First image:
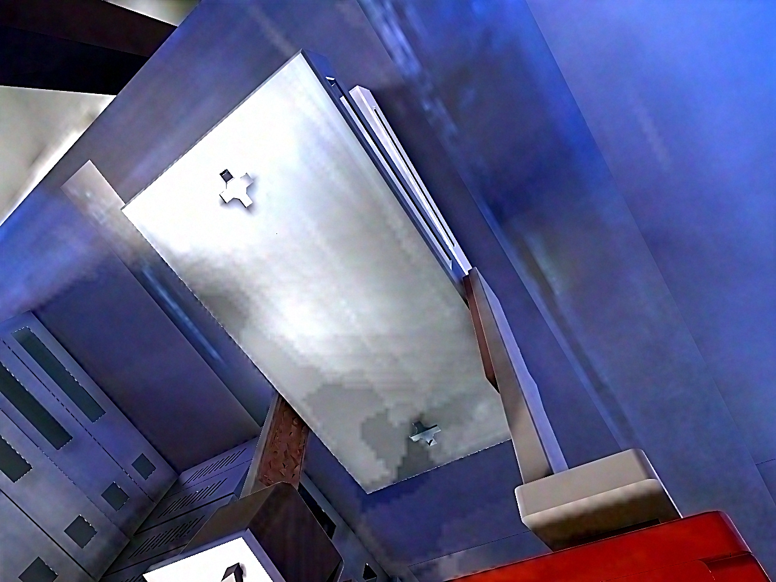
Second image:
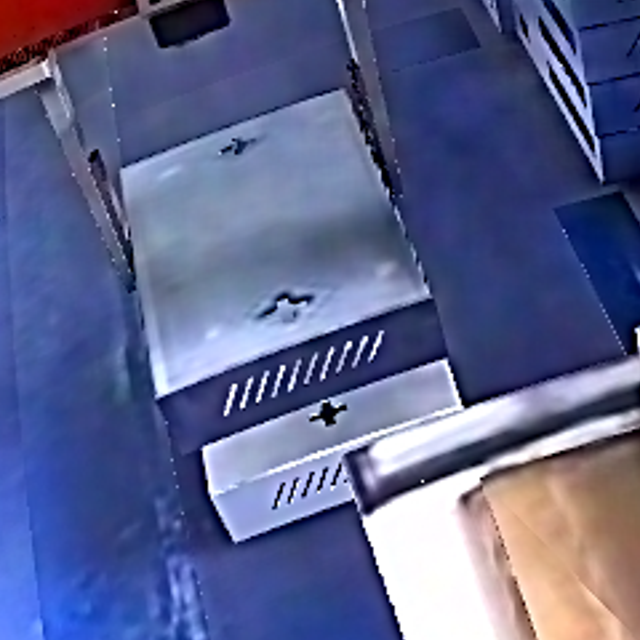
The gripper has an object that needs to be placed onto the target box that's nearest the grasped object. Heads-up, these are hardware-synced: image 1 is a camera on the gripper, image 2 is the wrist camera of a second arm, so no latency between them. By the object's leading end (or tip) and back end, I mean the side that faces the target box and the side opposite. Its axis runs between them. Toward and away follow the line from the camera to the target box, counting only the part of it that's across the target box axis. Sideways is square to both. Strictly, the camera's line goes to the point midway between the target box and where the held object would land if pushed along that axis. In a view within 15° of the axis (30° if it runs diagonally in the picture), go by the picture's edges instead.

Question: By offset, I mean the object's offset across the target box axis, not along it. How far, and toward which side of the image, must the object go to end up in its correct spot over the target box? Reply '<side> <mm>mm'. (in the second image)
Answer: right 3mm
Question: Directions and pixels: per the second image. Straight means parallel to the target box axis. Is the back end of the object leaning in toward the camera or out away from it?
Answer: away
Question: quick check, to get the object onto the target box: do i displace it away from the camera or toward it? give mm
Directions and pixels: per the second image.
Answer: away from the camera, 7 mm
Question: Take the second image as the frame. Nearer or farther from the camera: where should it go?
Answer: farther
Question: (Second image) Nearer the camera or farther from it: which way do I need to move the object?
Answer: Farther from it.
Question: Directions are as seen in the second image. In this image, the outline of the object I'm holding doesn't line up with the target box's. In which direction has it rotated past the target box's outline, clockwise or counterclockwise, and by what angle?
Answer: Counterclockwise, 2°.
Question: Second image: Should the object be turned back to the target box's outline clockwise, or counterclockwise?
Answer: clockwise
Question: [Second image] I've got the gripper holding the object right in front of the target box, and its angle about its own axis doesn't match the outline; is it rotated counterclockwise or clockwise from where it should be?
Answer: It's rotated 2° counterclockwise from where it should be.
